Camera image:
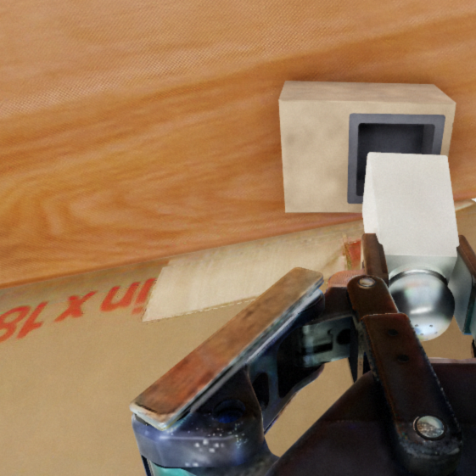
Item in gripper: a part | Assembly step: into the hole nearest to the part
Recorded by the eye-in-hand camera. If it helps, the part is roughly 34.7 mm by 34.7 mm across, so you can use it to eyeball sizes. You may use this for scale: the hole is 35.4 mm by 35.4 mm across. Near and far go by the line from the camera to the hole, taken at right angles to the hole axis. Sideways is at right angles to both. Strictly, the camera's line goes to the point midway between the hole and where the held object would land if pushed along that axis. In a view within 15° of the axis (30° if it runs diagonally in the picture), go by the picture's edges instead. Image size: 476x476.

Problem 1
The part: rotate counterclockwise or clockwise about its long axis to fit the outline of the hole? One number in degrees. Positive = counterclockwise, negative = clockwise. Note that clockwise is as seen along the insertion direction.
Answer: 1
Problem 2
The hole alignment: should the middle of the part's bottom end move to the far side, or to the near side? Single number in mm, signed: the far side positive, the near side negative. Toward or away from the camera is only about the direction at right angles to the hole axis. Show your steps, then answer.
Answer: Leading end at (402, 185), hole at (394, 161)
Gap along the axis ≈ 13.3 mm
Pushed straight in, it lands at (397, 174)
Its miss has a component of 13.5 px to the far side
Scale that way ≈ 1.96 px/mm
Offset = 13.5 / 1.96 = 6.9 mm
Answer: -6.9
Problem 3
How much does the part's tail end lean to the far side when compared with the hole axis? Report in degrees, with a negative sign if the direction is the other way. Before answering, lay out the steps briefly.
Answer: Leading end at (402, 185)
50 mm back along its center line: (413, 268)
If it were straight, that would be at (424, 237)
The difference has a component of 27.1 px to the far side
At about 2.24 px/mm, that's 27.1 / 2.24 = 12.1 mm
Its tail end leans asin(12.1 / 50) = 14° that way, so its leading end points to the near side
Answer: 14
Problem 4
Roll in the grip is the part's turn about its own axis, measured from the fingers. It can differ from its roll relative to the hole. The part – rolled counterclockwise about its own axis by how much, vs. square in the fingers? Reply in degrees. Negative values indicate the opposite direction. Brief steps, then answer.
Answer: Across its leading end, its midline runs from (364, 183) to (439, 186)
Square in the fingers, that would run from (364, 184) to (439, 185)
So it's rolled about 1° clockwise
Answer: -1
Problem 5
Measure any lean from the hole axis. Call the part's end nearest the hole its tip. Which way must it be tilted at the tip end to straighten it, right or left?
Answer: left
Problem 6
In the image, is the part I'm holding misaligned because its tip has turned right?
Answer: Yes
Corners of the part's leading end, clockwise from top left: (367, 151), (447, 154), (432, 214), (361, 211)
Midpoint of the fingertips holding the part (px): (410, 255)
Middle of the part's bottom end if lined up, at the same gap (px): (398, 171)
